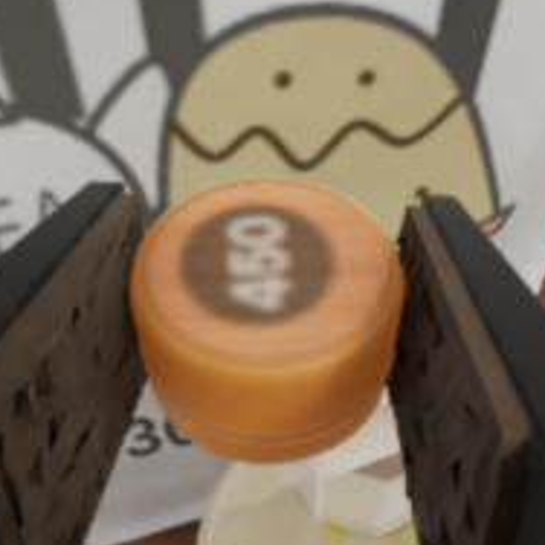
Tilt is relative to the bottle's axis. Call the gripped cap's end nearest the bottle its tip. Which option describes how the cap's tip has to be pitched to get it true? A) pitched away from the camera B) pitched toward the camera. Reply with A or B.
B

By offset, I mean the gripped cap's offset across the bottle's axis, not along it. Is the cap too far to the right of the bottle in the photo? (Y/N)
N

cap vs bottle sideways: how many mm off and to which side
15 mm, left
